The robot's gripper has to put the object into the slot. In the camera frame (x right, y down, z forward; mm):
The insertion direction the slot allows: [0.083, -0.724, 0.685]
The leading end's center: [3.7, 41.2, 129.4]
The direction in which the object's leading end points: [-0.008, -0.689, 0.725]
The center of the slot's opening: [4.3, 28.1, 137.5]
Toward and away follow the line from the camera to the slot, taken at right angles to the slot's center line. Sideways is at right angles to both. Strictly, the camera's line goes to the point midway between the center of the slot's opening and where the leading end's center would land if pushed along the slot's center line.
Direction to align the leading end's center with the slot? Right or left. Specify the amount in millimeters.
0.7 mm left
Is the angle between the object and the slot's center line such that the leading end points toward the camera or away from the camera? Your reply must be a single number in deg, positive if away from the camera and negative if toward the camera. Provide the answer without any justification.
+3
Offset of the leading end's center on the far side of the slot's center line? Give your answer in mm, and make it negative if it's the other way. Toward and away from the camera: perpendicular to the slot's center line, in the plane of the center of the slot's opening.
+3.1
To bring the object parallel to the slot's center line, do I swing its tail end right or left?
Left
